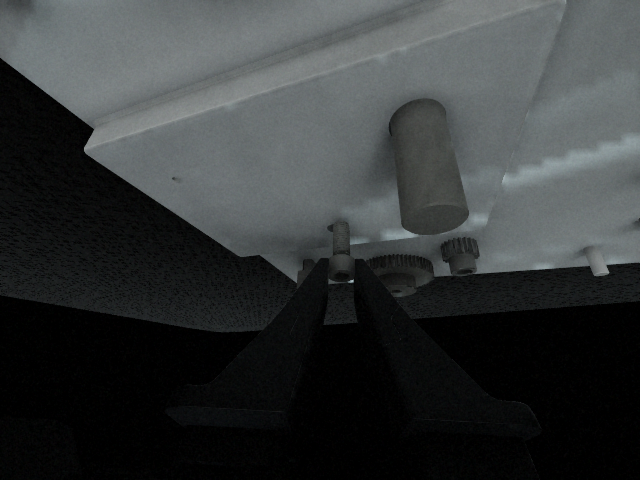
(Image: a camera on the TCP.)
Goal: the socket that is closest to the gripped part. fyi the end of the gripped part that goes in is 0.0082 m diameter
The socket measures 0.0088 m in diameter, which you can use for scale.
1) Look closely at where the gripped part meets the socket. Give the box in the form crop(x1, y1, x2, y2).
crop(290, 160, 420, 290)
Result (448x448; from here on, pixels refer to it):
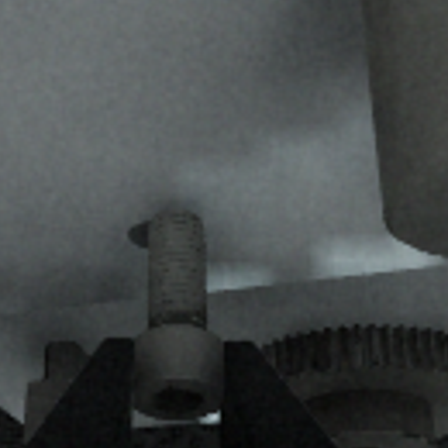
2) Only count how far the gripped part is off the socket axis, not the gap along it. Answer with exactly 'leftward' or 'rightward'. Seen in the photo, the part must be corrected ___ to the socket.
leftward
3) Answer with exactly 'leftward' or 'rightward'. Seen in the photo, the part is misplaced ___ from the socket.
rightward
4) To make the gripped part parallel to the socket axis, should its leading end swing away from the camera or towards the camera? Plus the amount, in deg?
7° towards
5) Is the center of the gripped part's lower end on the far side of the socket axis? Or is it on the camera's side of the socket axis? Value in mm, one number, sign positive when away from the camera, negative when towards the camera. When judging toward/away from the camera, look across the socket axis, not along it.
-9.0
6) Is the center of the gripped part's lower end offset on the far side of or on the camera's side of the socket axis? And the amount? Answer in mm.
9.0 mm to the camera's side
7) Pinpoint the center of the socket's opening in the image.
(156, 236)
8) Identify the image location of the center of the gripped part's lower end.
(176, 226)
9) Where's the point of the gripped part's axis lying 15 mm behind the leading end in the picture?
(177, 314)
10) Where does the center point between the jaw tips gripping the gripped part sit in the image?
(185, 355)
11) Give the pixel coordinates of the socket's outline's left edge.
(127, 236)
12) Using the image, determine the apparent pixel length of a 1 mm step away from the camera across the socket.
3.1
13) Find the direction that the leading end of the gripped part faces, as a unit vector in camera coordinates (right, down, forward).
[0.04, -0.84, 0.55]
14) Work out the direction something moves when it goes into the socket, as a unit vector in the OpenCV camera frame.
[0.04, -0.89, 0.45]
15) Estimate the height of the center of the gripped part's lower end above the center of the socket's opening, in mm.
3.3
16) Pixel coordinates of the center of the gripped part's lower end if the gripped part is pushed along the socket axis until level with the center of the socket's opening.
(176, 206)
